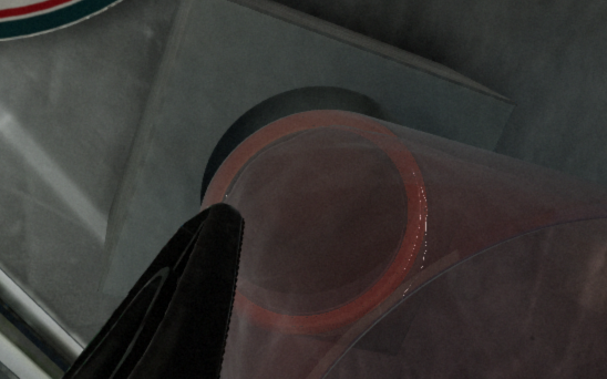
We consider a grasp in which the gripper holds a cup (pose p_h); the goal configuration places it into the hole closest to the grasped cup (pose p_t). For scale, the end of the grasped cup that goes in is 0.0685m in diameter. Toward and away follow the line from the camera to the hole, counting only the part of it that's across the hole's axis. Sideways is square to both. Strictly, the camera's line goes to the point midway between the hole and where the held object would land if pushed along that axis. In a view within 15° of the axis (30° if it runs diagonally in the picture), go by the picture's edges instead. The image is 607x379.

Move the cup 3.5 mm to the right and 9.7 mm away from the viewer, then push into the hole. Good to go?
Not yet. Swing the cup's tail end 6 degrees to the left, pivoting on its leading end. Then make that move, and slide it straight in.
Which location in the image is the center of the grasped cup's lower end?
(315, 225)
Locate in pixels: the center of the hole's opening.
(313, 196)
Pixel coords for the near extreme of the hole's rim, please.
(262, 101)
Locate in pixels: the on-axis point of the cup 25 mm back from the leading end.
(350, 268)
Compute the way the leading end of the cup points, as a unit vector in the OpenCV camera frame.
[-0.27, -0.28, 0.92]
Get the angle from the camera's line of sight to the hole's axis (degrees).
27
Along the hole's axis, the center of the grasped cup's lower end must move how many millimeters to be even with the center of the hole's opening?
33.6 mm
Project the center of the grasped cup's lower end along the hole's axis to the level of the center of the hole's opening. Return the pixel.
(289, 176)
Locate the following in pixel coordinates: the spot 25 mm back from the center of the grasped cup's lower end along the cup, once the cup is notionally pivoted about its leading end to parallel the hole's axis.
(341, 275)
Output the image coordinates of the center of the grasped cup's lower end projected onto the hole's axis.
(343, 247)
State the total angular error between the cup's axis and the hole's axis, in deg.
6
